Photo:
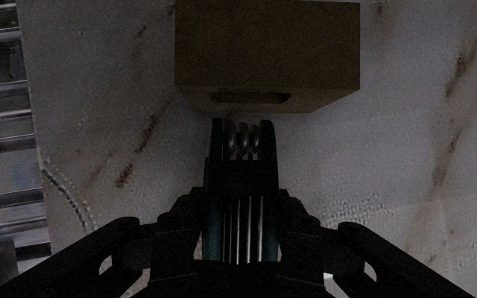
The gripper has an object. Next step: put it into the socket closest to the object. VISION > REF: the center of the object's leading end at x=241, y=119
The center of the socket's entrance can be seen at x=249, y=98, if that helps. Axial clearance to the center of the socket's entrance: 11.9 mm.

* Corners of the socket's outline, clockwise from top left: x=207, y=91, x=295, y=93, x=282, y=104, x=210, y=102
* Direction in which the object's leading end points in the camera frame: [0.02, -1.00, 0.03]
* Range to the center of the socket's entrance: 14.8 cm
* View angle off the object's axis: 82°
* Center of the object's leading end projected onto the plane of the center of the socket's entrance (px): x=241, y=98
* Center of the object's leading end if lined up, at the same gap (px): x=248, y=119
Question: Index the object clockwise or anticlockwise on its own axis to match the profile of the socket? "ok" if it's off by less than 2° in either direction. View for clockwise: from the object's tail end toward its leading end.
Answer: Anticlockwise
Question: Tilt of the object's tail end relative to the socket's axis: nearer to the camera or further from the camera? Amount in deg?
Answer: 1° nearer
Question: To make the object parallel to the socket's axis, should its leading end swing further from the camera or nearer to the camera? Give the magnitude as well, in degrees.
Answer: 1° nearer
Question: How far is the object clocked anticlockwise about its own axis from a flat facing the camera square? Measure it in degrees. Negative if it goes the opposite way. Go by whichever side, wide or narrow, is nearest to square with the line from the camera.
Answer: -12
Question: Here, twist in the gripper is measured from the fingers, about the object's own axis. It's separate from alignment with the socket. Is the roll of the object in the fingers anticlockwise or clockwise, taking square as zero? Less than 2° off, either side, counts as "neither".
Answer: Clockwise
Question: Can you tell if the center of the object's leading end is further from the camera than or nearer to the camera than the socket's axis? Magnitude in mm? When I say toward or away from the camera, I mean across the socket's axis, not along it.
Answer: Can't tell exactly from this view: somewhere between 1.0 mm nearer and 10.0 mm further. A closer look or another angle would help.
